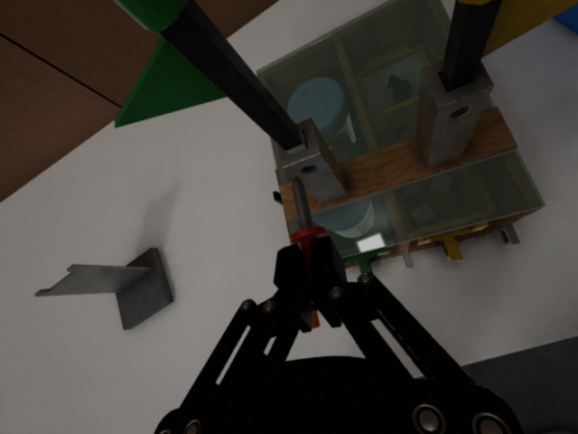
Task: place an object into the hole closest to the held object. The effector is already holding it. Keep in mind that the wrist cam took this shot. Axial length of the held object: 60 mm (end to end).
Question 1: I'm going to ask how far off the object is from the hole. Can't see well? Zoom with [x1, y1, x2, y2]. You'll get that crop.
[240, 150, 340, 250]
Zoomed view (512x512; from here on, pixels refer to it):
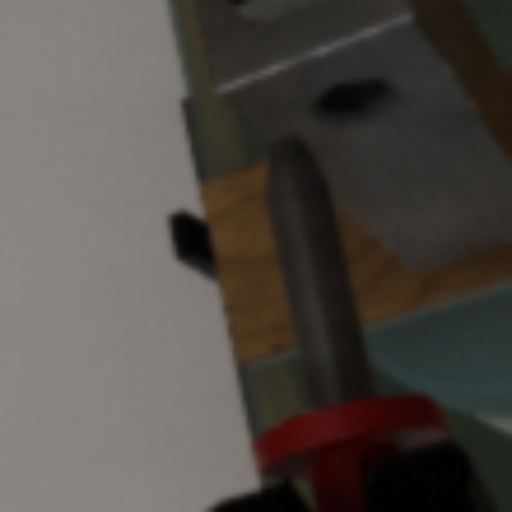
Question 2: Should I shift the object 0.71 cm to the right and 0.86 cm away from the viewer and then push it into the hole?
Yes. It's already straight, so go ahead.
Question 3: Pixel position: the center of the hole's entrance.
(352, 101)
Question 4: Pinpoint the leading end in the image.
(286, 142)
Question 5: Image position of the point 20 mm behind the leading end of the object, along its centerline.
(331, 346)
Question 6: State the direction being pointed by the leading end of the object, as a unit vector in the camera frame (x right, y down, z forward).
[-0.19, -0.94, 0.28]
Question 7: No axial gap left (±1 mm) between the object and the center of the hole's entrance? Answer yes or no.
no
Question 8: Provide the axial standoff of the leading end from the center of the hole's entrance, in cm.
0.65
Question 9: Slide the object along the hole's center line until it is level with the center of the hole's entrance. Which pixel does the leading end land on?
(272, 80)
